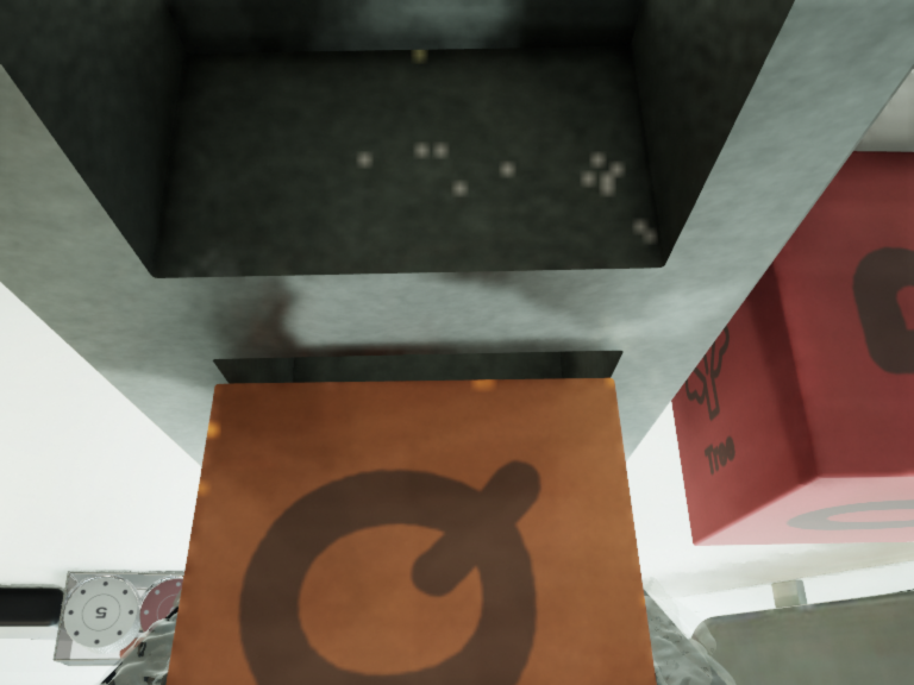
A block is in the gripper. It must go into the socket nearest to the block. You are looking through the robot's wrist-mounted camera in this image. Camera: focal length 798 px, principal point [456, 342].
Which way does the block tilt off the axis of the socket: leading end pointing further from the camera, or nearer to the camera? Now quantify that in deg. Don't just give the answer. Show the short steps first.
If it were straight, the block would be seen about 74° from end-on
It's seen about 66° from end-on
Its back end leans 74 - 66 = 8° nearer to the camera, so its leading end points further from the camera
Final answer: further, 8 degrees
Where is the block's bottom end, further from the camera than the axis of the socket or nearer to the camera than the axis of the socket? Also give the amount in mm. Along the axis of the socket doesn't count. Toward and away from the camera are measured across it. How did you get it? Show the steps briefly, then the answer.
Leading end at [423, 457], socket at [424, 419]
Gap along the axis ≈ 6.2 mm
Pushed straight in, it lands at [423, 418]
Its miss has a component of 0.7 px nearer to the camera
Scale that way ≈ 2.07 px/mm
Offset = 0.7 / 2.07 = 0.3 mm
Final answer: nearer, 0.3 mm
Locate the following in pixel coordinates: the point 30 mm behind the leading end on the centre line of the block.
[422, 668]
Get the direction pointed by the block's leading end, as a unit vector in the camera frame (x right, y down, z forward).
[-0.02, -0.85, 0.53]
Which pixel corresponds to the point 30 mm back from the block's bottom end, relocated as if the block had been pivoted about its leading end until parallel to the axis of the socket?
[425, 671]
